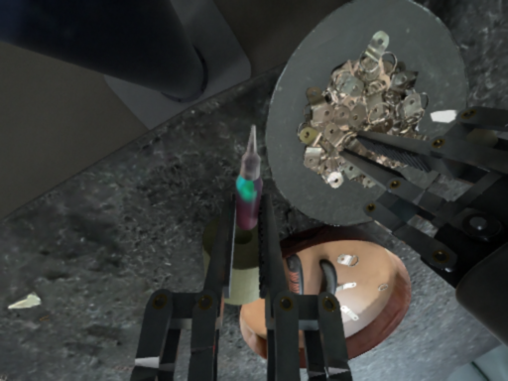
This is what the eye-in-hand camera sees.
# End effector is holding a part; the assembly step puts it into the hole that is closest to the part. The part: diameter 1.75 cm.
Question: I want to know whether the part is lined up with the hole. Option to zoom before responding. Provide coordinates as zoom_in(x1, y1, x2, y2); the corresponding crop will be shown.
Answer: zoom_in(200, 130, 350, 280)
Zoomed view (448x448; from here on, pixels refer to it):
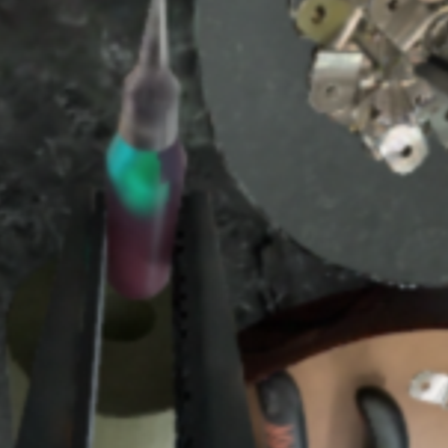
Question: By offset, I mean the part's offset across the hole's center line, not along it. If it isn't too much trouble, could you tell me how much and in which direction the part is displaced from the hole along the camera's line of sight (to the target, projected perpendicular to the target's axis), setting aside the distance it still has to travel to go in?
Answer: 2.0 mm toward the camera
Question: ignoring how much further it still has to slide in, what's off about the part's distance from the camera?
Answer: it's too close
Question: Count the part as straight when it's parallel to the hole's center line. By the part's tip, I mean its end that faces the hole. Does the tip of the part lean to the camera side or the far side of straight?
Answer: It leans to the far side, by 13°.
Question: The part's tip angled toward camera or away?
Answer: away
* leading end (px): (137, 274)
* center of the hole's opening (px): (122, 316)
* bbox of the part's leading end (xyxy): [105, 249, 168, 301]
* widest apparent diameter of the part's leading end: 63 px
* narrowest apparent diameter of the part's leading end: 52 px
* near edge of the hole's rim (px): (120, 342)
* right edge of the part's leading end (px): (168, 276)
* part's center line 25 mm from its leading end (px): (141, 213)
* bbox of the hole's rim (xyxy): [88, 292, 155, 342]
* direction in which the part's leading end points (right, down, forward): [-0.07, 0.70, 0.71]
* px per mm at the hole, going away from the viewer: 2.5
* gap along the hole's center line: 18.3 mm
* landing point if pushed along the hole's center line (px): (133, 322)
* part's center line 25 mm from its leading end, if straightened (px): (143, 199)
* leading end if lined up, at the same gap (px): (125, 268)
